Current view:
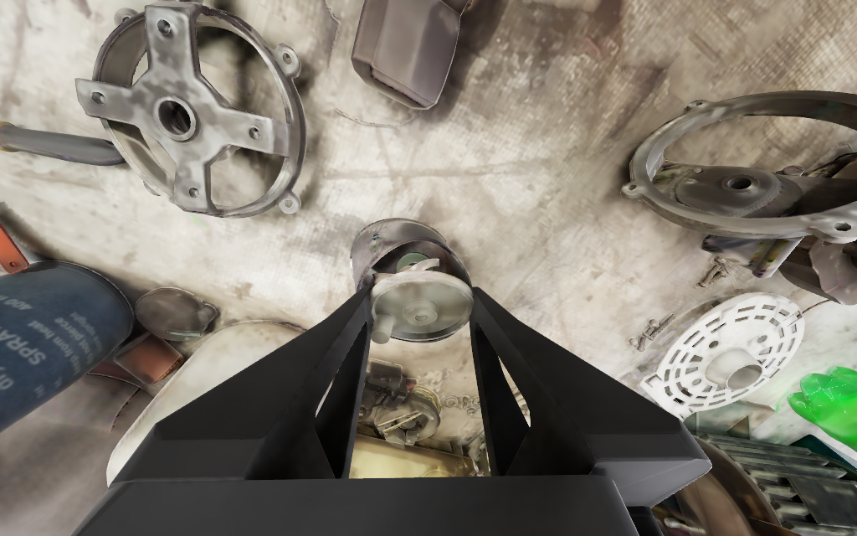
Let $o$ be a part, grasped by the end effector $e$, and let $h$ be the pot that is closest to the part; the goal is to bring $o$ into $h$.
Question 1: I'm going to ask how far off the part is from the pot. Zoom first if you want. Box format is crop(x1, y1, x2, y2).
crop(230, 80, 540, 390)
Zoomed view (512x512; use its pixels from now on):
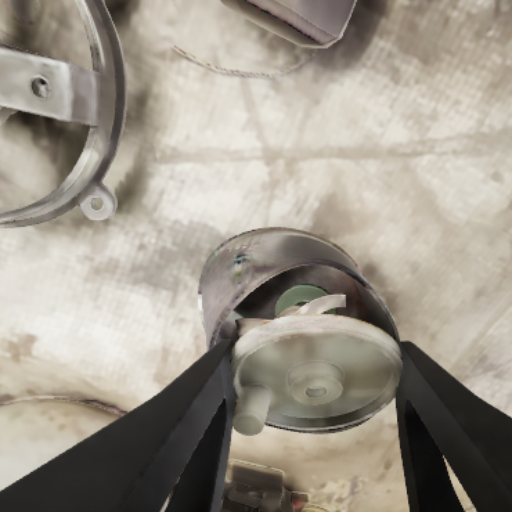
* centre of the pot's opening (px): (310,358)
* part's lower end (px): (316,367)
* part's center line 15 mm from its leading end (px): (317,418)
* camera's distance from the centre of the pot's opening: 16.6 cm
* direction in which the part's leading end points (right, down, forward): [-0.04, -0.72, 0.69]
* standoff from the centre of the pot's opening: 40 mm
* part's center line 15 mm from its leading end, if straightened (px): (319,405)
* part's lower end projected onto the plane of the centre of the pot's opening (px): (310,298)
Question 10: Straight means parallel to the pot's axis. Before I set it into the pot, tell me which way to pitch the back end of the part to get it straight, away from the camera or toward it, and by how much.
Toward the camera by 18°
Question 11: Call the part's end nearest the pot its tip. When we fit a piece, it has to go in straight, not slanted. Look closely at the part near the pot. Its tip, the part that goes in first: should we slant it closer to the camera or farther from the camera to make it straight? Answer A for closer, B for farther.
B
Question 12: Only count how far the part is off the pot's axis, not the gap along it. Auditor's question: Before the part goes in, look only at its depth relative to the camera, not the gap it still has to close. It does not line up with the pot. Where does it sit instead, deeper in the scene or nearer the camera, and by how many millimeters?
Nearer the camera, 24 mm
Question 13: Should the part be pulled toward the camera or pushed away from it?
pushed
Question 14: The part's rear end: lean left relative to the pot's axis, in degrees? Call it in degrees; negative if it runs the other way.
2
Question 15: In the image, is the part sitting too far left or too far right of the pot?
Right
